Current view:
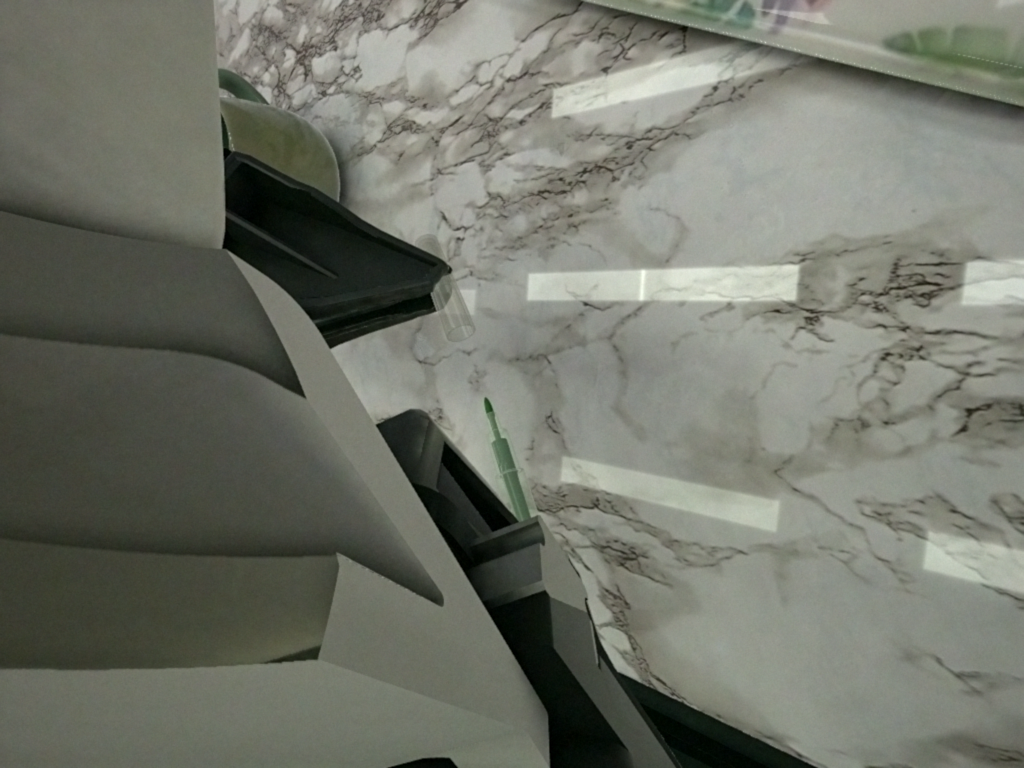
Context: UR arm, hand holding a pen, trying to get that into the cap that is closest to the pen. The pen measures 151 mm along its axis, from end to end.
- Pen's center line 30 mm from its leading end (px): (511, 482)
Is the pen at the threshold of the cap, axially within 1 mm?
No
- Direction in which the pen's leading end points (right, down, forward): [-0.29, -0.87, 0.39]
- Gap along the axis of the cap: 22.1 mm
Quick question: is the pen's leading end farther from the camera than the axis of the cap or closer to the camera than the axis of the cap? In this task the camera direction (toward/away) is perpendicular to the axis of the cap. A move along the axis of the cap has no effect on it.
Farther
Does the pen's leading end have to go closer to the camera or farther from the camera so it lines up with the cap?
Closer
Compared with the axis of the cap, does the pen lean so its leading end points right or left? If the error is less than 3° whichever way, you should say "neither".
Right
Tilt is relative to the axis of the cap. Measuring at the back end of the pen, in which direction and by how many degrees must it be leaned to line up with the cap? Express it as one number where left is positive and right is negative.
-3.9°
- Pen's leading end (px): (485, 397)
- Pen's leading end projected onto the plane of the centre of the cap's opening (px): (463, 342)
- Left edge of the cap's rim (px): (449, 337)
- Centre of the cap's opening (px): (461, 333)
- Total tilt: 3.9°
